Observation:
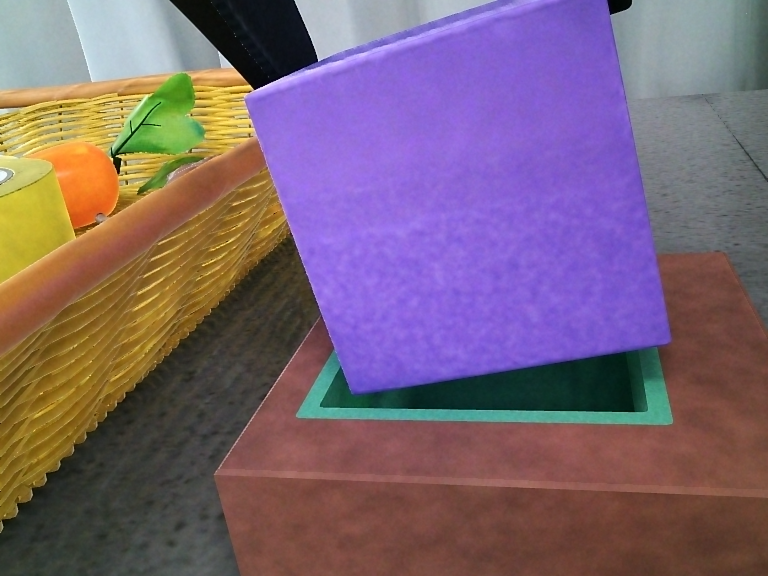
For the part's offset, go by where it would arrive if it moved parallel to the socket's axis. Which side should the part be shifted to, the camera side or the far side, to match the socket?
The camera side, 2.4 mm.
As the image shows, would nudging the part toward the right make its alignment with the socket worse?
Yes
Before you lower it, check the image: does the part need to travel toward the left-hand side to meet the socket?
Yes
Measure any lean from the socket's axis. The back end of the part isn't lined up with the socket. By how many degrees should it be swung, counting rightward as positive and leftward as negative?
+10°
